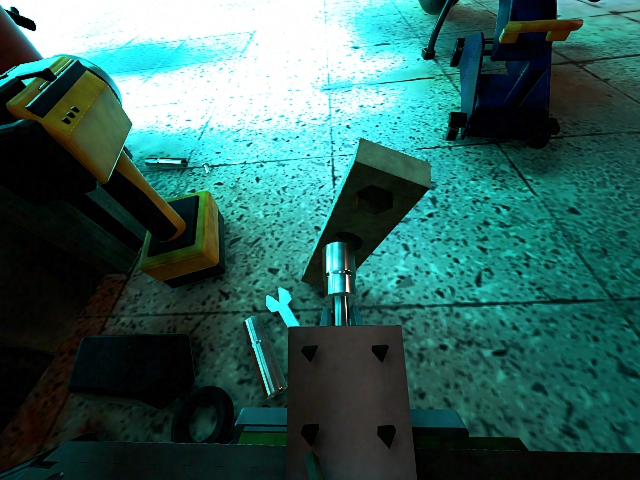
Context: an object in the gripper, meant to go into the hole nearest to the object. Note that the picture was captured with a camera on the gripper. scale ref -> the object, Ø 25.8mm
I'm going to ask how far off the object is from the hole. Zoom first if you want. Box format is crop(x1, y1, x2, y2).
crop(240, 170, 410, 340)
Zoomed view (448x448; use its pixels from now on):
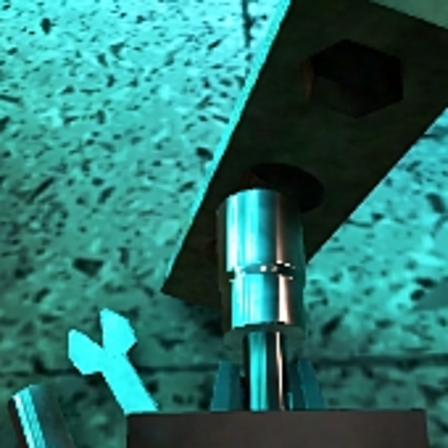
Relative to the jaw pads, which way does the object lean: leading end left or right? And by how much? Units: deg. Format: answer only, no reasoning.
1° left
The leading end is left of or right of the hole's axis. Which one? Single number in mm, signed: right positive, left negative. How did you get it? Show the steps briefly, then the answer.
Leading end at (258, 211), hole at (281, 189)
Gap along the axis ≈ 10.8 mm
Pushed straight in, it lands at (264, 183)
Its miss has a component of 17.3 px left
Scale that way ≈ 3.08 px/mm
Offset = 17.3 / 3.08 = 5.6 mm
Answer: -5.6
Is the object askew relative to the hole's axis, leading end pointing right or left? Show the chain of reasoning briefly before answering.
Leading end at (258, 211)
50 mm back along its center line: (266, 367)
If it were straight, that would be at (222, 363)
The difference has a component of 43.4 px right
At about 3.71 px/mm, that's 43.4 / 3.71 = 11.7 mm
Its back end leans asin(11.7 / 50) = 14° that way, so its leading end points left
Answer: Left
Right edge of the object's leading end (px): (299, 212)
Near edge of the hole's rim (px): (287, 164)
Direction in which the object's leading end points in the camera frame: [0.00, -0.82, 0.58]
